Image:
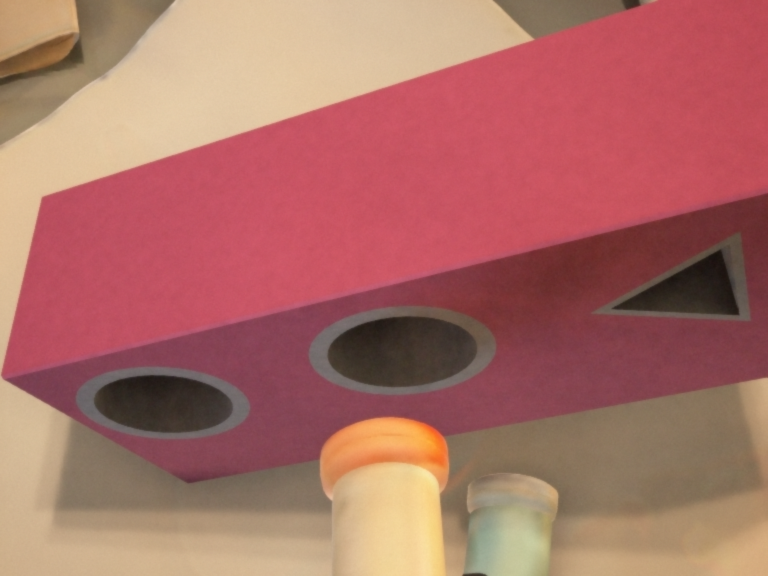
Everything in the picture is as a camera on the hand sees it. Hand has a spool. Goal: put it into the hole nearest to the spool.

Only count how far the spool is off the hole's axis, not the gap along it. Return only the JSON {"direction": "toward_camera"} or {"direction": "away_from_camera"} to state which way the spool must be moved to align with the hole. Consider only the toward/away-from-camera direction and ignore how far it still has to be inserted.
{"direction": "away_from_camera"}

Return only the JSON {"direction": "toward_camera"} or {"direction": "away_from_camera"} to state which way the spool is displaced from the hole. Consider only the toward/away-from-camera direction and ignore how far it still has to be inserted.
{"direction": "toward_camera"}

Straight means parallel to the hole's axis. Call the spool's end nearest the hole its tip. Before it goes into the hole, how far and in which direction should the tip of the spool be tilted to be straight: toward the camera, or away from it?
12° toward the camera

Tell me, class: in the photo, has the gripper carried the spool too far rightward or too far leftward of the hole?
It has carried it too far leftward.
